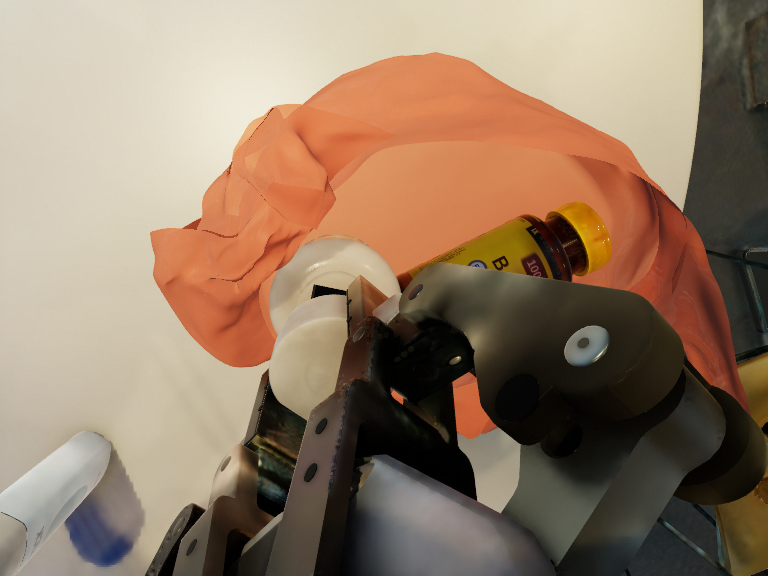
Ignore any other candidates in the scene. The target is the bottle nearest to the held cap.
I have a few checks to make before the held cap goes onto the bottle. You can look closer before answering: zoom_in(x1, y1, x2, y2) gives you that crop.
zoom_in(210, 230, 410, 430)
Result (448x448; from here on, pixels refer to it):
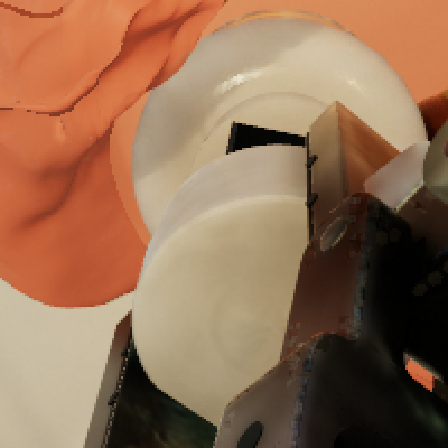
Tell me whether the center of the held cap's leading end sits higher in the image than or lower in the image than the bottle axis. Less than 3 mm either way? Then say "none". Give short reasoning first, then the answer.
Leading end at (279, 258), bottle at (282, 195)
Gap along the axis ≈ 12.4 mm
Pushed straight on, it lands at (280, 237)
Its miss has a component of 42.1 px toward the bottom of the picture
Scale that way ≈ 5.85 px/mm
Offset = 42.1 / 5.85 = 7.2 mm
Answer: Lower
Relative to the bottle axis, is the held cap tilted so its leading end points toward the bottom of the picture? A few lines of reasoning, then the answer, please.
Leading end at (279, 258)
10 mm back along its center line: (278, 292)
If it were straight, that would be at (278, 277)
The difference has a component of 15.5 px toward the bottom of the picture
At about 6.64 px/mm, that's 15.5 / 6.64 = 2.3 mm
Its rear end leans asin(2.3 / 10) = 13° that way, so its leading end points toward the top of the picture
Answer: No
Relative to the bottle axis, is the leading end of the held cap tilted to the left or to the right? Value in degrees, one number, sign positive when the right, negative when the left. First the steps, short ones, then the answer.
Leading end at (279, 258)
10 mm back along its center line: (278, 292)
If it were straight, that would be at (278, 277)
The difference has a component of 0.6 px to the left
At about 6.92 px/mm, that's 0.6 / 6.92 = 0.1 mm
Its rear end leans asin(0.1 / 10) = 1° that way, so its leading end points to the right
Answer: 1
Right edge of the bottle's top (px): (376, 193)
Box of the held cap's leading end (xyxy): [153, 144, 402, 361]
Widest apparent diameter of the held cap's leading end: 248 px
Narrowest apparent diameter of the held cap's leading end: 216 px
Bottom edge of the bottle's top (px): (284, 286)
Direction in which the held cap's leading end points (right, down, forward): [-0.09, -0.38, 0.92]
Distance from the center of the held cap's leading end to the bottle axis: 7.2 mm
